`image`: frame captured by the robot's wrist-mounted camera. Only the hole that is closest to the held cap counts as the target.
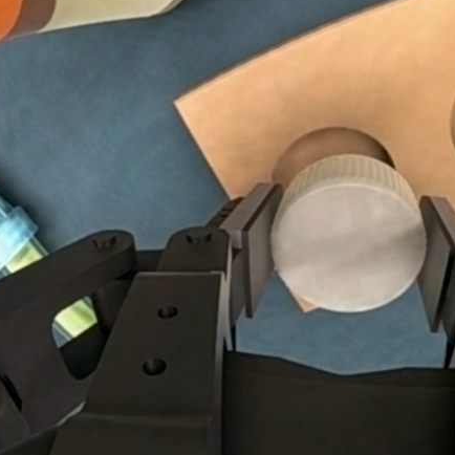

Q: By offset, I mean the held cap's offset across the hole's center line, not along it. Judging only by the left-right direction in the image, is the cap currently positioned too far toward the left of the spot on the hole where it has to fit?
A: No
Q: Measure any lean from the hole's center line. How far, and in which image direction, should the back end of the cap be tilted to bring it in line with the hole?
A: 7° to the right
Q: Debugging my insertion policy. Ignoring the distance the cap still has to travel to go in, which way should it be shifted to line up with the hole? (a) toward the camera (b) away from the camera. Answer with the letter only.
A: a
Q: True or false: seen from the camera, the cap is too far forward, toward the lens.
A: False
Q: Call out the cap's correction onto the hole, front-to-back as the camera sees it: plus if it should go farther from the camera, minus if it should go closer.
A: -1.5 mm
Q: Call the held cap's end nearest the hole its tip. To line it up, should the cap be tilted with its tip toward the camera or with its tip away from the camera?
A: Tilt it 7° with its tip toward the camera.
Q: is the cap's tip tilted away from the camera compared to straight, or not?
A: yes
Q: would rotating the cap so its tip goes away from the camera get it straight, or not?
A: no
